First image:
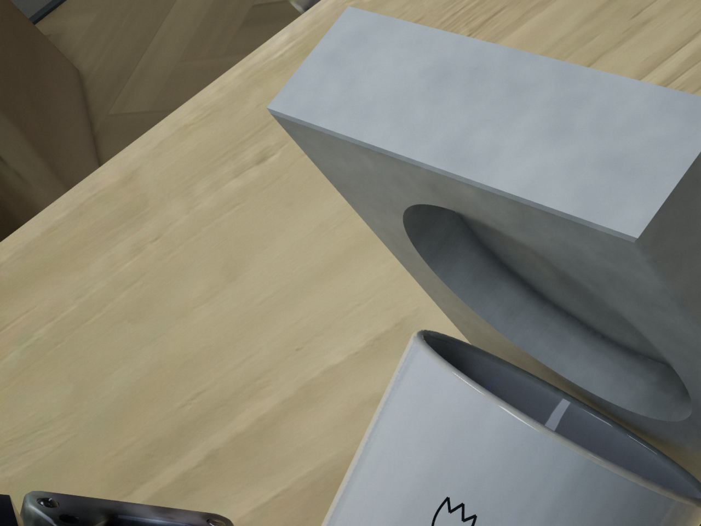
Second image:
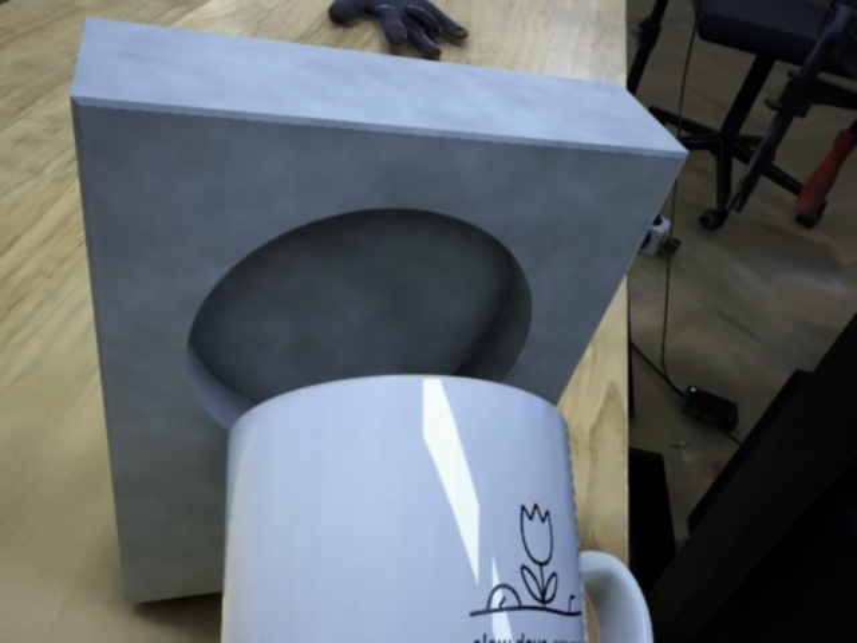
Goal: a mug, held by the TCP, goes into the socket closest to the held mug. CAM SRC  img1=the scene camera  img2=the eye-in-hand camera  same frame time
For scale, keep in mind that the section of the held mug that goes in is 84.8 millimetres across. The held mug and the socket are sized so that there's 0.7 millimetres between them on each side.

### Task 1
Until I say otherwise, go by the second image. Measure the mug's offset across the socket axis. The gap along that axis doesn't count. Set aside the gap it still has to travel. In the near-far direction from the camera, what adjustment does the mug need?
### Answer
Move it nearer the camera.
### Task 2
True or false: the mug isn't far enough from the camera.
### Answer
False
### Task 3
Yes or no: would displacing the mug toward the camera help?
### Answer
Yes
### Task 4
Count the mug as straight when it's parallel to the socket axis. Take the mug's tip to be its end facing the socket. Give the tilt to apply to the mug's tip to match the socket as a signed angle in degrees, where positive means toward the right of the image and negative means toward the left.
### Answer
-14°
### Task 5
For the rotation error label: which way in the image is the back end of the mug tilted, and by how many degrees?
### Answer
Left, 14°
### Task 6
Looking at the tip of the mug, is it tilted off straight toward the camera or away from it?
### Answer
Toward
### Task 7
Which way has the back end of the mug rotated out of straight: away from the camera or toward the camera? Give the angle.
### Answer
Away from the camera, 15°
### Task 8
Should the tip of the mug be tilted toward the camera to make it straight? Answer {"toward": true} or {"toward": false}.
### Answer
{"toward": false}
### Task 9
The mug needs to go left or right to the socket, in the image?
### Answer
Left
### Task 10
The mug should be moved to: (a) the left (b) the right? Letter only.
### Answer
a
